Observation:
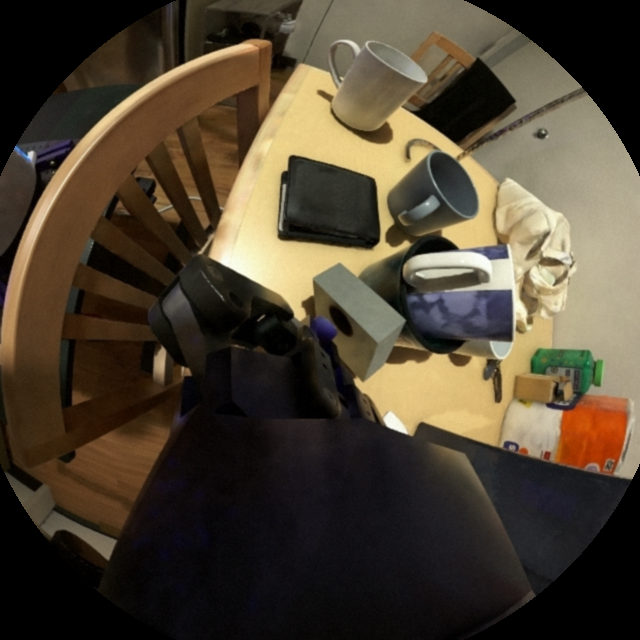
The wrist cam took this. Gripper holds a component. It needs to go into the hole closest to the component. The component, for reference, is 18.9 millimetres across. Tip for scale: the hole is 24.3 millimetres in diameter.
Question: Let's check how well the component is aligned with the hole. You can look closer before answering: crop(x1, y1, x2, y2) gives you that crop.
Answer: crop(290, 270, 390, 370)
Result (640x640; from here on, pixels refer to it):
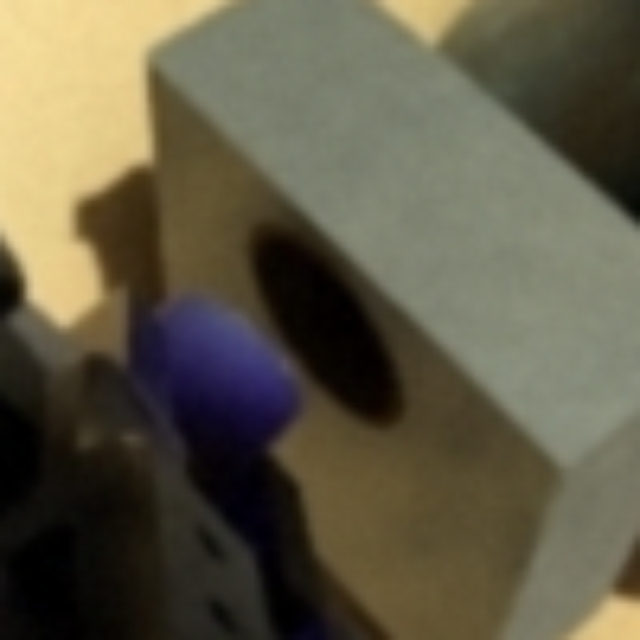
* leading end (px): (236, 356)
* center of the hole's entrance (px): (323, 327)
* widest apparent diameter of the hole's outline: 213 px
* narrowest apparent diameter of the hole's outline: 78 px
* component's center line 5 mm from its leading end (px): (206, 387)
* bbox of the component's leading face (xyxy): [170, 289, 304, 420]
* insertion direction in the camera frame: [0.79, -0.53, 0.30]
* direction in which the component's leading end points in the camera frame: [0.65, -0.66, 0.38]
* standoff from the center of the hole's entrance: 0.0125 m
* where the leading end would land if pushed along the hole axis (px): (325, 295)
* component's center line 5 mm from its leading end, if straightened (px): (199, 381)

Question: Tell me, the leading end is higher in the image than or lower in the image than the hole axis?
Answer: higher

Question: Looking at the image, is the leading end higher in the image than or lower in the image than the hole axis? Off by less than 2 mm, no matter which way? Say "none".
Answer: higher

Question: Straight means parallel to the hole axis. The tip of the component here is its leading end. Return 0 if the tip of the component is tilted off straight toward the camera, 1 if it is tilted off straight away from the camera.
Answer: 1

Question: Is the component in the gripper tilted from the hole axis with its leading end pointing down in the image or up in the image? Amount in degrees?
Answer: up, 11 deg

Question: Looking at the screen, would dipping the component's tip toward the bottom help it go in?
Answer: Yes

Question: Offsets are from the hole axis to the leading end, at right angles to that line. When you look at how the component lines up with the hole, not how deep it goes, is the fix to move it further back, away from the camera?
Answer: Yes

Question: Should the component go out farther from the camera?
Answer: Yes
